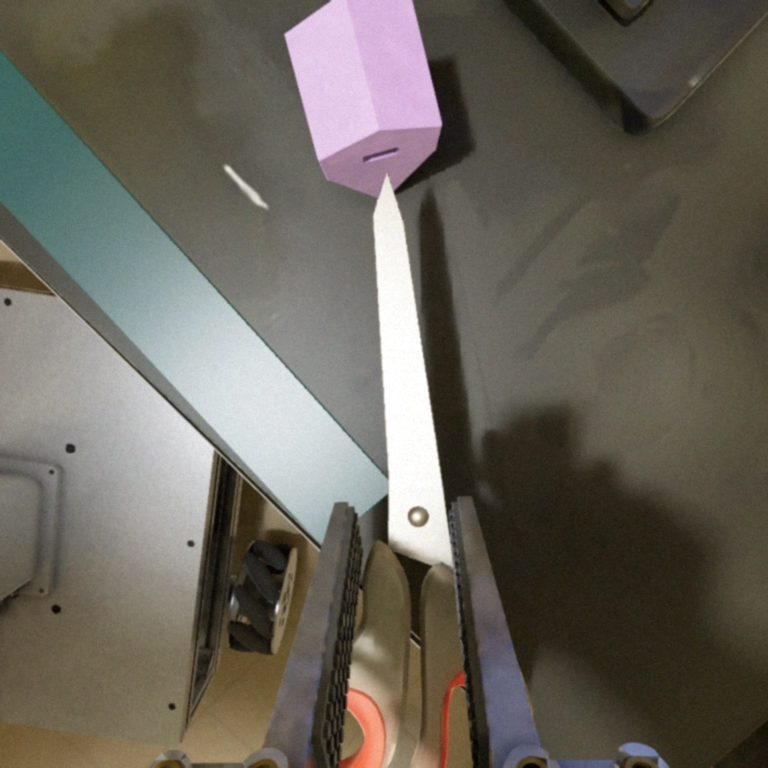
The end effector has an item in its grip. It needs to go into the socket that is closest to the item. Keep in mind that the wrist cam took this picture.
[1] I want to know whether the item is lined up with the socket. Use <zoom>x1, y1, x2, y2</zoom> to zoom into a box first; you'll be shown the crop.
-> <zoom>310, 110, 470, 270</zoom>
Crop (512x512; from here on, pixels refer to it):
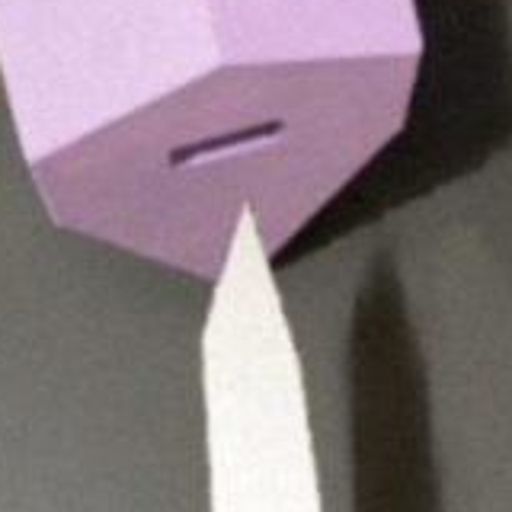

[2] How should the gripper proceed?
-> Tilt the item's tail end 13.1° to the right, pivoting on its leading end. Twist it 3.1° clockwise, as seen from its tail end. Move the item 2 mm away from the viewer. Then guide it straight in.

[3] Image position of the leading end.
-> [246, 197]

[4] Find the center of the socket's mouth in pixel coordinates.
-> [227, 145]

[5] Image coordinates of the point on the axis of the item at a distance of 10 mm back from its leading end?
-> [249, 304]

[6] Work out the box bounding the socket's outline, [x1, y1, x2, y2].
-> [167, 117, 285, 171]

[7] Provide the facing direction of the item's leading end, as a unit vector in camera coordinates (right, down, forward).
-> [-0.03, -0.99, -0.11]

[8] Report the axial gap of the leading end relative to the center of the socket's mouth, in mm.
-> 6 mm

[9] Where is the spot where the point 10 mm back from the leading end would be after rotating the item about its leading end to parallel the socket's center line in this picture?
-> [273, 300]

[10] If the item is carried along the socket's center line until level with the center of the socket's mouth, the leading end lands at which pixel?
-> [231, 135]
